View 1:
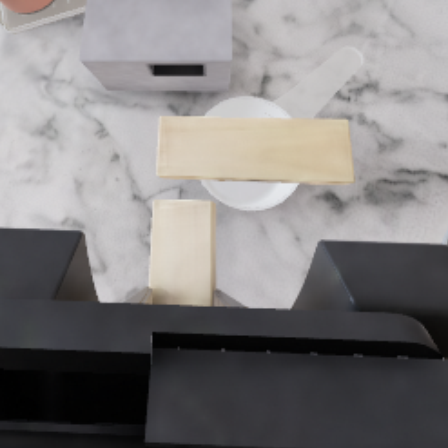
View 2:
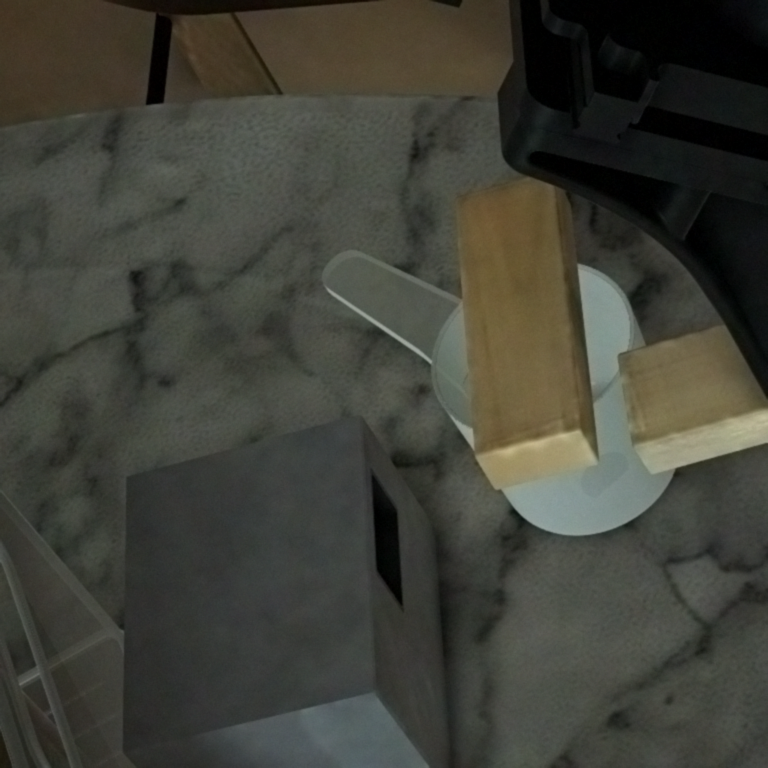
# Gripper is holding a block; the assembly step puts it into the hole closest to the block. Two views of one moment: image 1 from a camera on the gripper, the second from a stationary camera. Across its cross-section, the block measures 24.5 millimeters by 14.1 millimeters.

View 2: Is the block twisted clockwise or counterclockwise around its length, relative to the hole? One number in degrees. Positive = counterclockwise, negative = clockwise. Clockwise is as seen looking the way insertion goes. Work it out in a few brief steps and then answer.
Across its leading end, its midline runs from [625, 367] to [641, 462]
Matched to the hole, that would run from [627, 370] to [639, 459]
So it's rolled about 6° counterclockwise
Answer: +6

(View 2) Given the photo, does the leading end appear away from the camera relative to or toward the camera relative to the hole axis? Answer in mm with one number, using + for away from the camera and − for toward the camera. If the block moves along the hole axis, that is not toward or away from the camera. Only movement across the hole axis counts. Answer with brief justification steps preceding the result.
View 2: leading end at [633, 414], hole at [387, 539]
View 1: leading end at [185, 200], hole at [177, 70]
Let g be the gap along the axis, d the offset away from view 2's camera, and s the offset downward in view 2
s ≈ -13.5 mm
In view 2 it looks 59.2 mm out along the axis: 0.96 g + 0.27 d = 59.2
In view 1 it looks 5.5 mm across the axis (right is positive): 0.68 d - 0.73 s = 5.5
Solving: g = 63.5 mm, d = -6.4 mm
Answer: -6.4

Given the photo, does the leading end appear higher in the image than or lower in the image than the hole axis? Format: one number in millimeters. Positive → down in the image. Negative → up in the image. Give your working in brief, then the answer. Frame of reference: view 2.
Leading end at [633, 414], hole at [387, 539]
Gap along the axis ≈ 63.2 mm
Pushed straight in, it lands at [365, 484]
Its miss has a component of 59.5 px up in the image
Scale that way ≈ 4.42 px/mm
Offset = 59.5 / 4.42 = 13.5 mm
Answer: -13.5

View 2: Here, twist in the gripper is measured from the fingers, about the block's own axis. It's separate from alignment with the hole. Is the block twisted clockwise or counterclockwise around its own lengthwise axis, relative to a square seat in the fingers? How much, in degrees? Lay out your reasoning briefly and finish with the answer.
Across its leading end, its midline runs from [625, 367] to [641, 462]
Square in the fingers, that would run from [628, 374] to [637, 456]
So it's rolled about 12° counterclockwise
Answer: counterclockwise, 12 degrees

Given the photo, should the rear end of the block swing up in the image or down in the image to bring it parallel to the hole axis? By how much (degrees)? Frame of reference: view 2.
down, 1 degree

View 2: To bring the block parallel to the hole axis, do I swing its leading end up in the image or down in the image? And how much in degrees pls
up, 1 degree

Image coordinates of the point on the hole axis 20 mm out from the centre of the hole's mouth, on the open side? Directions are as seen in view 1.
[175, 108]

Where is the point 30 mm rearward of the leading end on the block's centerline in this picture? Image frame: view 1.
[183, 281]

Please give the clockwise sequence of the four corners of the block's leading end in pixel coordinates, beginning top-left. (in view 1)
[152, 199], [212, 200], [216, 202], [160, 200]

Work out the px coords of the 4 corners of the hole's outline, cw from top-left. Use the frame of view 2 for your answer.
[371, 472], [396, 510], [402, 607], [376, 570]

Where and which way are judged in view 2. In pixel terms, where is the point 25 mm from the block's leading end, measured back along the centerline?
[742, 383]

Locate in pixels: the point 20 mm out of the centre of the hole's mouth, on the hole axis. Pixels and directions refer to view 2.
[469, 518]

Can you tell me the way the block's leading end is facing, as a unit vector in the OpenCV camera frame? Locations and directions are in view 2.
[-0.92, 0.27, 0.26]

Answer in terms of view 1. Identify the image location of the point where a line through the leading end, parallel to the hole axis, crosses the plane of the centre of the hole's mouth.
[189, 60]
